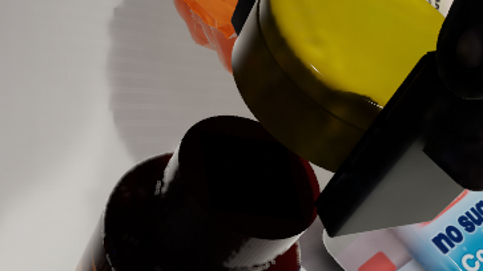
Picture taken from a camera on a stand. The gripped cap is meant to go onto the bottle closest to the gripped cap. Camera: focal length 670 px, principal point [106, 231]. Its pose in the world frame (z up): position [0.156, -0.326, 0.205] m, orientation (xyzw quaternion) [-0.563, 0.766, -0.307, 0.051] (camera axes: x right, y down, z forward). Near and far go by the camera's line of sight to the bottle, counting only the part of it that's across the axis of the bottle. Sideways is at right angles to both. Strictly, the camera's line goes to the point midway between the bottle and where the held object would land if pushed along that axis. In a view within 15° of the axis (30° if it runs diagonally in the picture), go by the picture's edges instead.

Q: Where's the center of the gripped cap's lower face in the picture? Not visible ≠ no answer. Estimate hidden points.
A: [330, 92]
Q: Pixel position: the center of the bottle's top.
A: [250, 174]
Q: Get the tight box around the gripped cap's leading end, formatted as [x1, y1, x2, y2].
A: [231, 17, 425, 180]
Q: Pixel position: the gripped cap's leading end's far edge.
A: [365, 46]
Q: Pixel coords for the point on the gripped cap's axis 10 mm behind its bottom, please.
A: [363, 52]
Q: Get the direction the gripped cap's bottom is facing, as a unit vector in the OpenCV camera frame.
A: [-0.29, 0.53, 0.80]
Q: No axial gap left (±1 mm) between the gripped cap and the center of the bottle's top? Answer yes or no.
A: no
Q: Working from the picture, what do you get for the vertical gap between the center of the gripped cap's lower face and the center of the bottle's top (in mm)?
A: 24.7
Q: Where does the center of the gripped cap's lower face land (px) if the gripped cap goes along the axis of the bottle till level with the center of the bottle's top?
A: [268, 173]
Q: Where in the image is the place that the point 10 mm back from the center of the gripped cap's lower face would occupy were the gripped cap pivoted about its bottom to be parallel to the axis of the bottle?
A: [362, 52]
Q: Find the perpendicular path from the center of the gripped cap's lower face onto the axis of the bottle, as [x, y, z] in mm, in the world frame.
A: [0.5, 4.3, 0.0]
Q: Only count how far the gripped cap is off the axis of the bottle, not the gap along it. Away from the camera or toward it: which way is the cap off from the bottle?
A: away
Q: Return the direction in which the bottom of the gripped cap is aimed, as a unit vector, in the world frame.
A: [0.00, 0.02, -1.00]
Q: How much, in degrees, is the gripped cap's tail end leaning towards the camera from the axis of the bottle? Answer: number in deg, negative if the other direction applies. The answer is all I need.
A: -1
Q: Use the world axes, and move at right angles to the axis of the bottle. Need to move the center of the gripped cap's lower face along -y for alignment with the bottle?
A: no
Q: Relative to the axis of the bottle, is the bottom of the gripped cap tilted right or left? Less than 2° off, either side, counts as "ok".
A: ok
